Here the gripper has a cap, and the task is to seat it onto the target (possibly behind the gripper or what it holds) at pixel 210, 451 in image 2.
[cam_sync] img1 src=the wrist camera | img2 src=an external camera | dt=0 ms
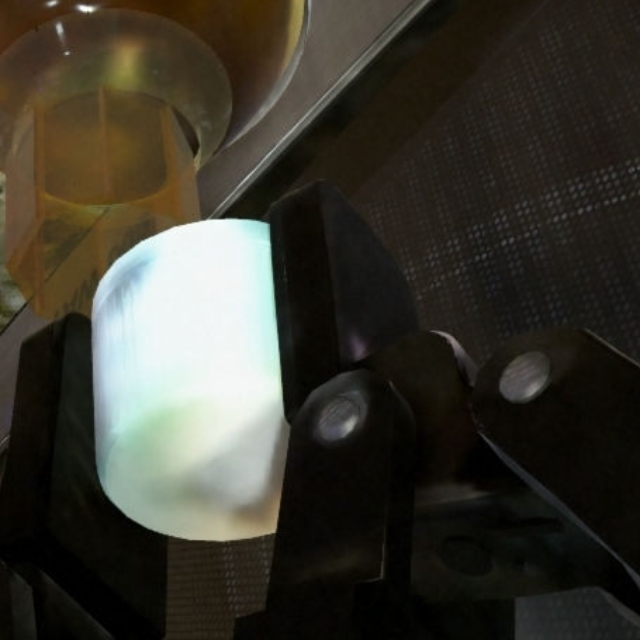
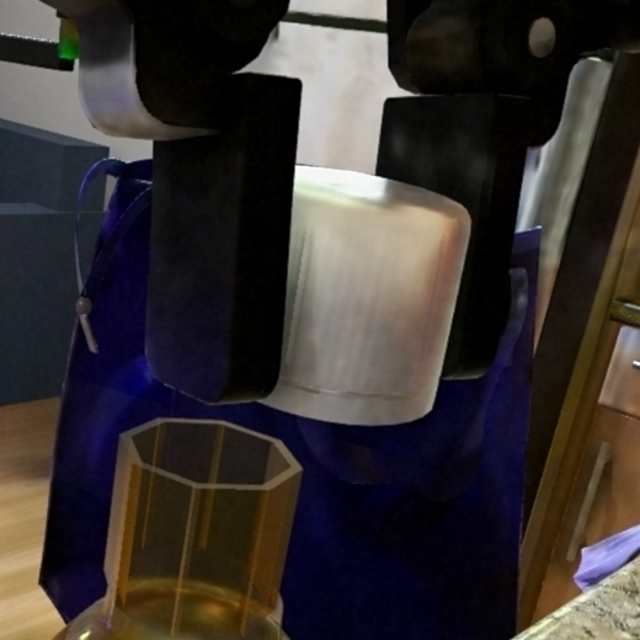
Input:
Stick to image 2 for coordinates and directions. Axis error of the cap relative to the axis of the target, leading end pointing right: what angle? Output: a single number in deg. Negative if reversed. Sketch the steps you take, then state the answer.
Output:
Leading end at (320, 377)
20 mm back along its center line: (351, 230)
If it were straight, that would be at (349, 228)
The difference has a component of 1.5 px right
At about 7.96 px/mm, that's 1.5 / 7.96 = 0.2 mm
Its tail end leans asin(0.2 / 20) = 1° that way, so its leading end points left
=> -1
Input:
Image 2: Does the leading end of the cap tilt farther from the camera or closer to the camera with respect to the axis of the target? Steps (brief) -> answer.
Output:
If it were straight, the cap would be seen about 73° from end-on
It's seen about 70° from end-on
Its tail end leans 73 - 70 = 3° closer to the camera, so its leading end points farther from the camera
=> Farther
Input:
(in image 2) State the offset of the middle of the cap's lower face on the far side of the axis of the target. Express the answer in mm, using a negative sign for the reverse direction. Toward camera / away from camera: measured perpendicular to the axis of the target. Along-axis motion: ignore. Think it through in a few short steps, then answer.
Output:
Image 2: leading end at (320, 377), target at (210, 451)
Image 1: leading end at (218, 306), target at (106, 264)
Let g be the gap along the axis, d the offset away from image 2's camera, and s the offset to the right in image 2
s ≈ 12.9 mm
In image 2 it looks 12.1 mm out along the axis: 0.93 g + 0.38 d - 0.02 s = 12.1
In image 1 it looks 5.9 mm out along the axis: 0.69 g - 0.72 d + 0.03 s = 5.9
Solving: g = 11.8 mm, d = 3.6 mm
=> +3.6
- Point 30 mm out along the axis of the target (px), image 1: (117, 449)
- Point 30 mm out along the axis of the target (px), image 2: (244, 231)
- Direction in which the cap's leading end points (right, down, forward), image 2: [-0.14, 0.90, 0.41]
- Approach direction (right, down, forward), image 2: [-0.13, 0.92, 0.36]
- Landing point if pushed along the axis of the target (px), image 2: (304, 457)
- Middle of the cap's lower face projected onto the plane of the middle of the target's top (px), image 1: (209, 239)
